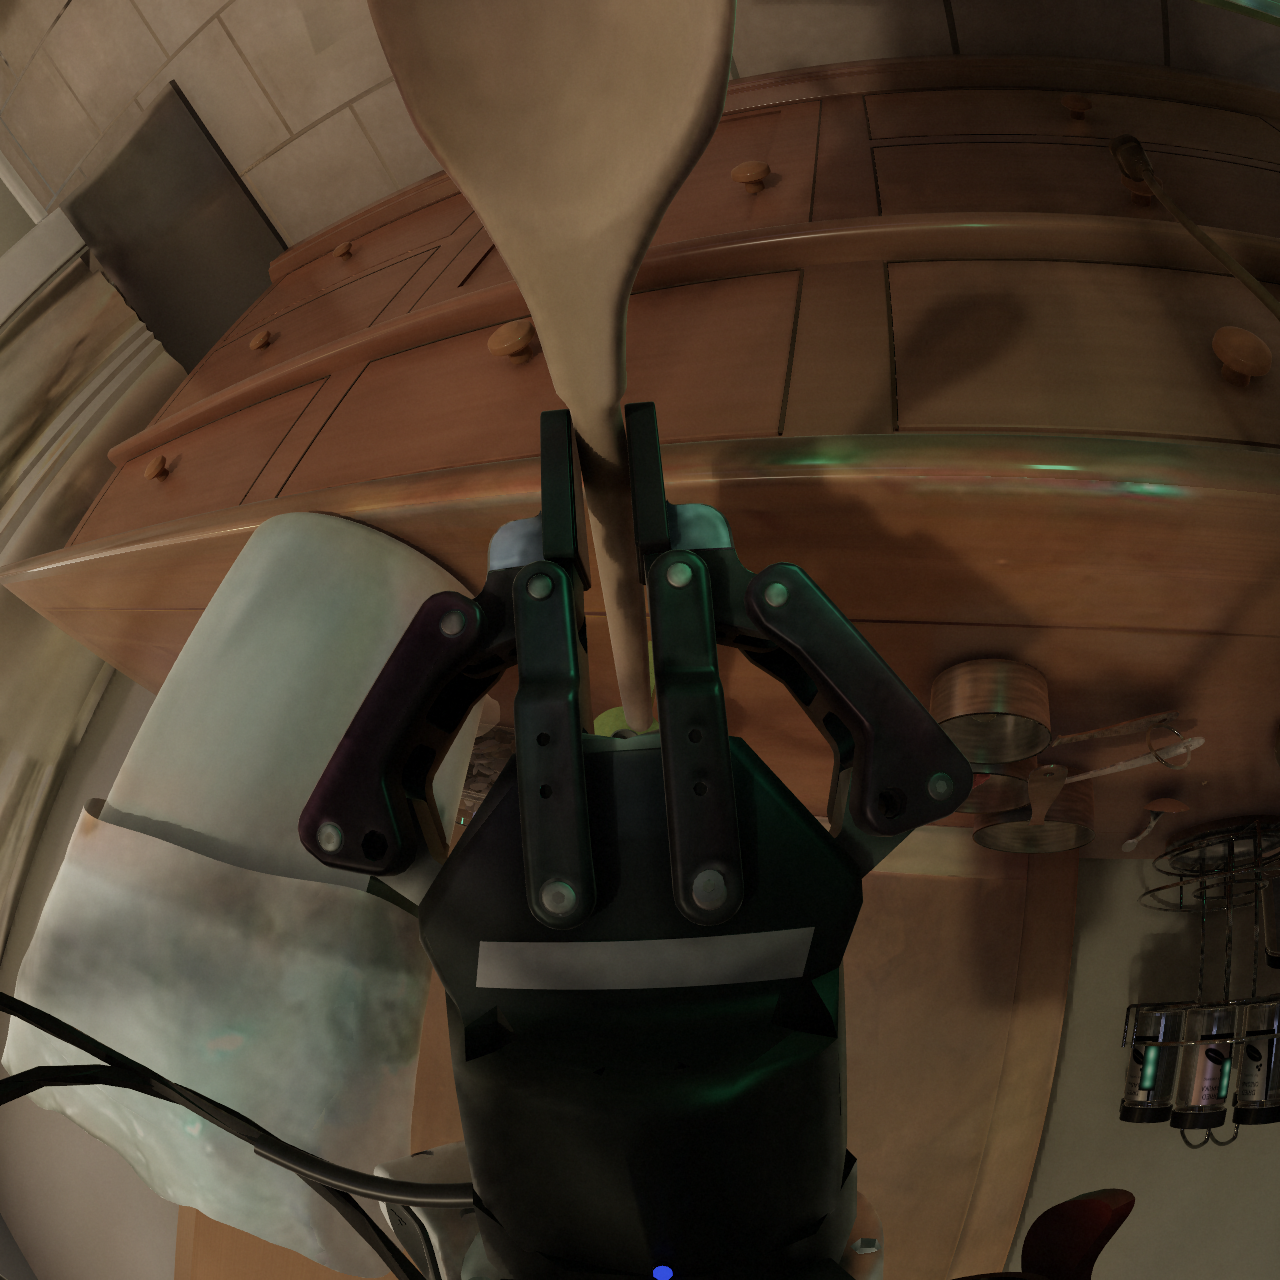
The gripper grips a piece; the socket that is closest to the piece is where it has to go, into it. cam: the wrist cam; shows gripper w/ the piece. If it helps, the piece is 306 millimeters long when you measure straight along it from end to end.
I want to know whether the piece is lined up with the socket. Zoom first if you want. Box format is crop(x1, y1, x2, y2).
crop(560, 660, 670, 770)
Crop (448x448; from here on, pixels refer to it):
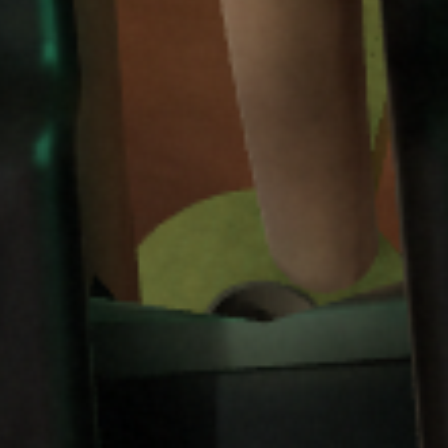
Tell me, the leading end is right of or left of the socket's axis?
Right
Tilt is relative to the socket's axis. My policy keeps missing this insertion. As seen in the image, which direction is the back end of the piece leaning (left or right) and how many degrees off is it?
Left, 4.2 degrees
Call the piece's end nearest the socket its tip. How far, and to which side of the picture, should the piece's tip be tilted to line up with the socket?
4.2° to the left
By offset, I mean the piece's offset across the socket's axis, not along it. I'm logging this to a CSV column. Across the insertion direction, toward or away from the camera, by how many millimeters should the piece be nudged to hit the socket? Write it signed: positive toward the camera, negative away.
6.4
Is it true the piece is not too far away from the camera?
No
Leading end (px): (325, 252)
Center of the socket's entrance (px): (265, 336)
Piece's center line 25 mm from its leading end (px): (311, 167)
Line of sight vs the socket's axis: 19.1°
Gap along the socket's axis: 10.4 mm
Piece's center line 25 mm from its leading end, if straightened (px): (328, 166)
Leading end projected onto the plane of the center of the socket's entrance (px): (324, 284)
